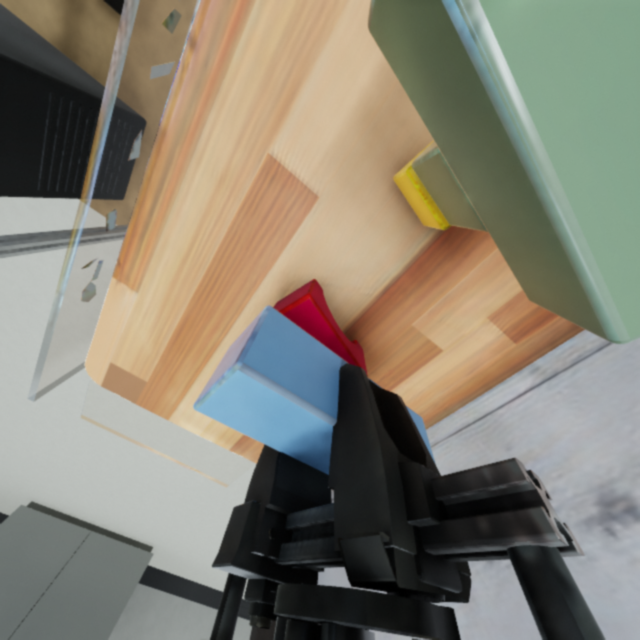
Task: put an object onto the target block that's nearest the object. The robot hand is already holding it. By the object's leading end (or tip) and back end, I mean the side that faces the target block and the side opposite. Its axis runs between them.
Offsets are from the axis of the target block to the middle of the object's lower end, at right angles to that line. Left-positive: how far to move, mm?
9.3 mm

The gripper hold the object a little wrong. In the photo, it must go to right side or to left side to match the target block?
Left side

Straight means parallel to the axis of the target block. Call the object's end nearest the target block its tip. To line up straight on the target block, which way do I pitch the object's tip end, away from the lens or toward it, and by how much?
Away from the lens, 9°

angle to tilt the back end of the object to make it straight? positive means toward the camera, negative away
+9°

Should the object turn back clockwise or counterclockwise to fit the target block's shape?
clockwise
